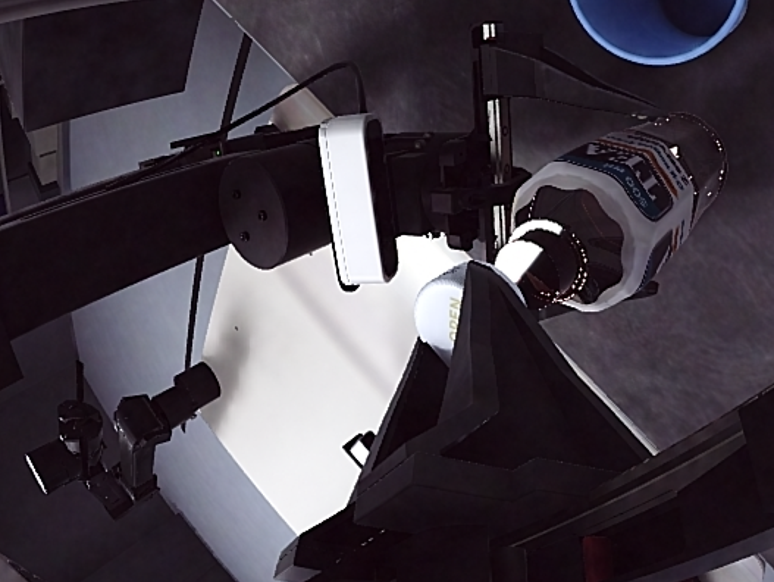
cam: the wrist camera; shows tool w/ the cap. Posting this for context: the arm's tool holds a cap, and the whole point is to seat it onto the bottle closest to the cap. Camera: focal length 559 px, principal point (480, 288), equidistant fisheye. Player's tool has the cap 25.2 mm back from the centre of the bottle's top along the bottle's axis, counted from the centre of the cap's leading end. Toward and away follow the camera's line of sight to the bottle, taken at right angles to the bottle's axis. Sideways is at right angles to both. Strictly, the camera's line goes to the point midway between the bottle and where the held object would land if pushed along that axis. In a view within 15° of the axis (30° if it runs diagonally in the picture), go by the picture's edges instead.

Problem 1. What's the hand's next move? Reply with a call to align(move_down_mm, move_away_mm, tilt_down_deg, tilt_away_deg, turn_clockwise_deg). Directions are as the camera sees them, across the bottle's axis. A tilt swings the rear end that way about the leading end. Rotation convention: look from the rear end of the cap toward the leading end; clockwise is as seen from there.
align(-0.4, 0.0, 0, 0, 0)
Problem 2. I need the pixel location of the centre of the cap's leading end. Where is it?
(484, 308)
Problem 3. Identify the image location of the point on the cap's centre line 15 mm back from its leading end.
(454, 330)
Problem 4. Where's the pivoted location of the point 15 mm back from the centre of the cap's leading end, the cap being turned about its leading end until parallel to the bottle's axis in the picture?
(454, 330)
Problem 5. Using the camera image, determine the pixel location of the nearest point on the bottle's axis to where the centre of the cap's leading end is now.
(483, 307)
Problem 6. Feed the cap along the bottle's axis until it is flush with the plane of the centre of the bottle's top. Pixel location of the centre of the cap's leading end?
(526, 277)
